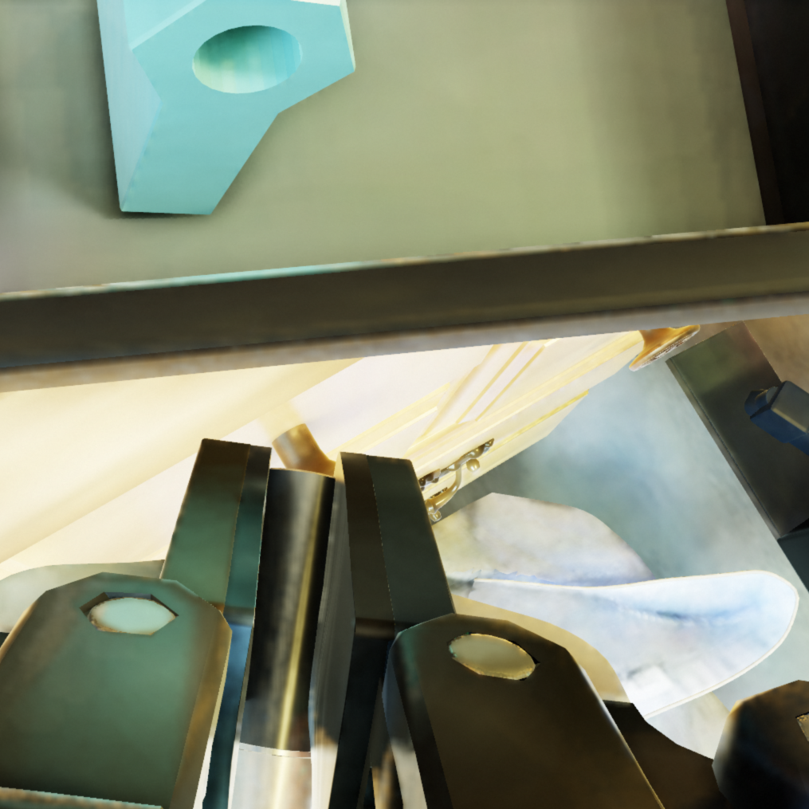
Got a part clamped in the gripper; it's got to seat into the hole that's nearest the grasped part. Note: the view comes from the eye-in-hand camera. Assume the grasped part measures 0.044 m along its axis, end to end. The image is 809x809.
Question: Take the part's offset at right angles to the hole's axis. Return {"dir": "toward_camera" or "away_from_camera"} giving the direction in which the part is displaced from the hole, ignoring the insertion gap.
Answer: {"dir": "toward_camera"}

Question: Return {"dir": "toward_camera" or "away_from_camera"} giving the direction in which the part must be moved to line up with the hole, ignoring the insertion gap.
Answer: {"dir": "away_from_camera"}

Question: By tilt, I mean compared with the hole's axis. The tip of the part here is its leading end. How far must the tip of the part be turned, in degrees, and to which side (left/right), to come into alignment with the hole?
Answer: 15.2 degrees, left
